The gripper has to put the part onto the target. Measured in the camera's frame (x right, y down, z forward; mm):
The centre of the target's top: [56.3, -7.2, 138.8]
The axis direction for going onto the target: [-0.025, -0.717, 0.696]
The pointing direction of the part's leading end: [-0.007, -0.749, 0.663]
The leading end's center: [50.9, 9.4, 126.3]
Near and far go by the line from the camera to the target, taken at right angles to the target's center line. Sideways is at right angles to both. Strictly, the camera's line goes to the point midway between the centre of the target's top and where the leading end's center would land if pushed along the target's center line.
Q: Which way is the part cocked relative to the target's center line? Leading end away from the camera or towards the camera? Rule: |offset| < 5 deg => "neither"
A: neither

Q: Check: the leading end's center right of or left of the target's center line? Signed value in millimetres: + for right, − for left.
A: -6.4

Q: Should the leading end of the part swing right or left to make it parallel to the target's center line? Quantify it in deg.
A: left, 2 deg
